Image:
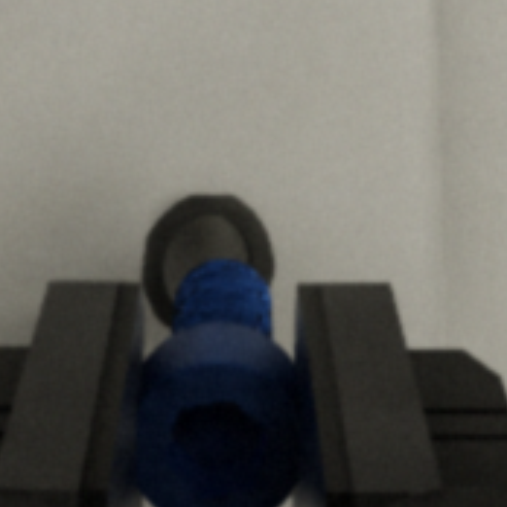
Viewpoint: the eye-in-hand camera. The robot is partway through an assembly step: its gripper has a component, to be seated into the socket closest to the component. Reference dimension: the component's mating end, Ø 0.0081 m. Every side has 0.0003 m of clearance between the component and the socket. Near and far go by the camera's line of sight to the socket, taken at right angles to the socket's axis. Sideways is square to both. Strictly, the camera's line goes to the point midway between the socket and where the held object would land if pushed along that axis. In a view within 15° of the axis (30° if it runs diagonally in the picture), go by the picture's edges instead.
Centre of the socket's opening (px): [208, 265]
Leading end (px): [222, 303]
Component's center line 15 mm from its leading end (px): [222, 373]
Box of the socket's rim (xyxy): [163, 216, 252, 316]
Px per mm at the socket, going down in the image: 11.6
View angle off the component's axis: 20°
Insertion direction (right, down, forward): [-0.49, 0.03, 0.87]
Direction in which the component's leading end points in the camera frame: [-0.03, -0.15, 0.99]
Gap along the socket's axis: 0.93 cm
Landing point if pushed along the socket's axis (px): [173, 286]
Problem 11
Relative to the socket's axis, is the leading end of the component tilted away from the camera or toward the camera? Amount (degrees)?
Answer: 23° away
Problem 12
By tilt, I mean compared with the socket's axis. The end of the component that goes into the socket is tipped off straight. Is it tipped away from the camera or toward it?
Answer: away
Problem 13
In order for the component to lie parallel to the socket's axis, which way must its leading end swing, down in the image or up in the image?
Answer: Down
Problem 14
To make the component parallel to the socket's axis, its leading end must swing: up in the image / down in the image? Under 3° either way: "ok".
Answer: Down
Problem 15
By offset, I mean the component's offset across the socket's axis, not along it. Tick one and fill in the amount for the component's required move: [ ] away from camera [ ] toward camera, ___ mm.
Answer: Away from camera, 2.7 mm
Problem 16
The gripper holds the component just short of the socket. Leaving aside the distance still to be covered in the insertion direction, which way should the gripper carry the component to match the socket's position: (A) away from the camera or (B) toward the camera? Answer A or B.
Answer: A
